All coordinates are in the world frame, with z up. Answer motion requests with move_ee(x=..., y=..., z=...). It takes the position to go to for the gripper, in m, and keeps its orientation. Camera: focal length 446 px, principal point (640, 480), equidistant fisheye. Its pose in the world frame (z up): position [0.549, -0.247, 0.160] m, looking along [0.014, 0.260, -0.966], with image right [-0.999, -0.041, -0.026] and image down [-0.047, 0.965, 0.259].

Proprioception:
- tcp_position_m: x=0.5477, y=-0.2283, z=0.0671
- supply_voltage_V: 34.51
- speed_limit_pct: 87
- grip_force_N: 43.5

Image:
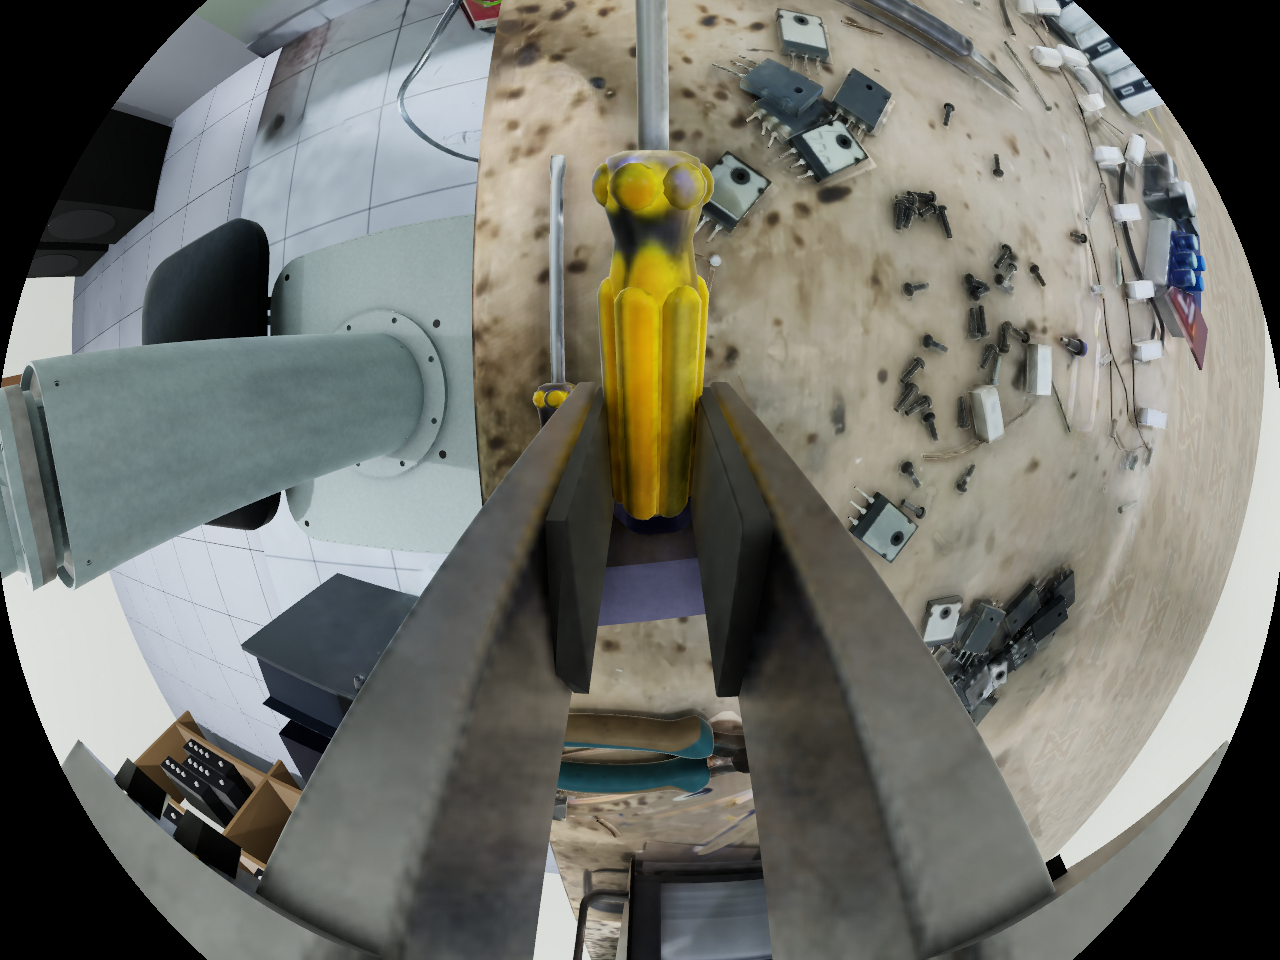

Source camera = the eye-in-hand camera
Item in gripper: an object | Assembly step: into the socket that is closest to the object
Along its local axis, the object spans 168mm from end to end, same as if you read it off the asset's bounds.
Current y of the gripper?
-0.2283 m
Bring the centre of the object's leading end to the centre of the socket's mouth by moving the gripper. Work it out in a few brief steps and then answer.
Now at x=0.5477, y=-0.2283, z=0.0671
Move by x=-0.0009, y=0.0028, z=-0.0029
x: 0.5477 - 0.0009 = 0.5468
y: -0.2283 + 0.0028 = -0.2255
z: 0.0671 - 0.0029 = 0.0642
=> move_ee(x=0.5468, y=-0.2255, z=0.0642)
